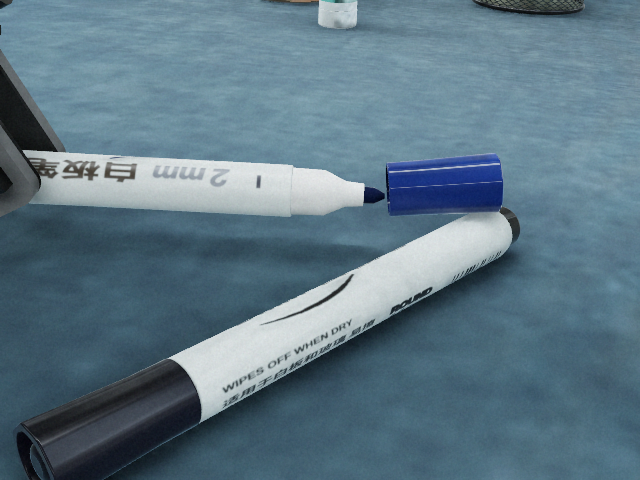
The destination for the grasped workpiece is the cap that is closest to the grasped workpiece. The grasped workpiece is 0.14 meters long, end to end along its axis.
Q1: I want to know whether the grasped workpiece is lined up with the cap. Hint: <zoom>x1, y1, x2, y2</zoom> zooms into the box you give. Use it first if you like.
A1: <zoom>280, 130, 430, 280</zoom>
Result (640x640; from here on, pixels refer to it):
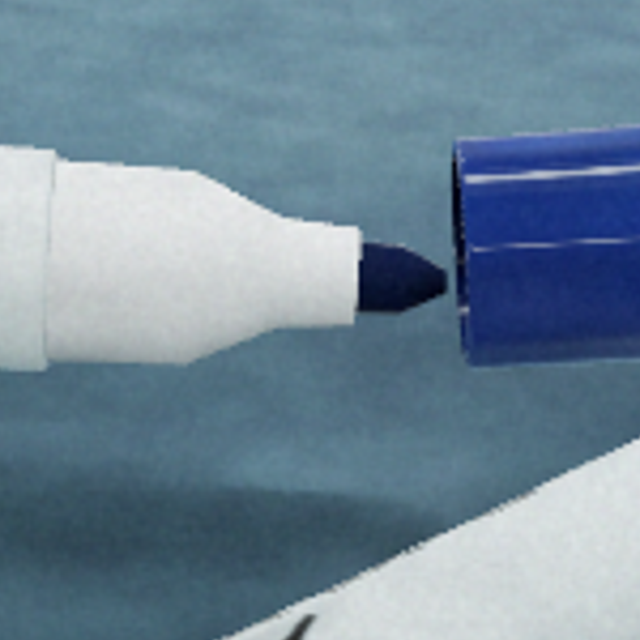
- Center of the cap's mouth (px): (460, 254)
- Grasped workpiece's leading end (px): (446, 282)
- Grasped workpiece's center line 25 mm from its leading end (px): (67, 261)
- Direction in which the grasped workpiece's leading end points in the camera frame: [1.00, 0.05, 0.00]
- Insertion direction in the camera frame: [1.00, -0.06, -0.04]
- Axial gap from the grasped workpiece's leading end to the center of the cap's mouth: 1 mm
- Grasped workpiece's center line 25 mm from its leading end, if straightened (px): (68, 306)
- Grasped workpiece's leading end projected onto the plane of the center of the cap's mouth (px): (460, 281)
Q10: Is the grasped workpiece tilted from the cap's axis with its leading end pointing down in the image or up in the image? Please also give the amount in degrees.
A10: Down, 7°
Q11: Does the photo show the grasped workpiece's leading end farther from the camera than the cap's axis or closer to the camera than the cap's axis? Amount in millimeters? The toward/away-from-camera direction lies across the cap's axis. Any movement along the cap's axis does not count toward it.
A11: Can't tell exactly from this view: probably between 17 mm closer and 4 mm farther. A closer look or another angle would help.
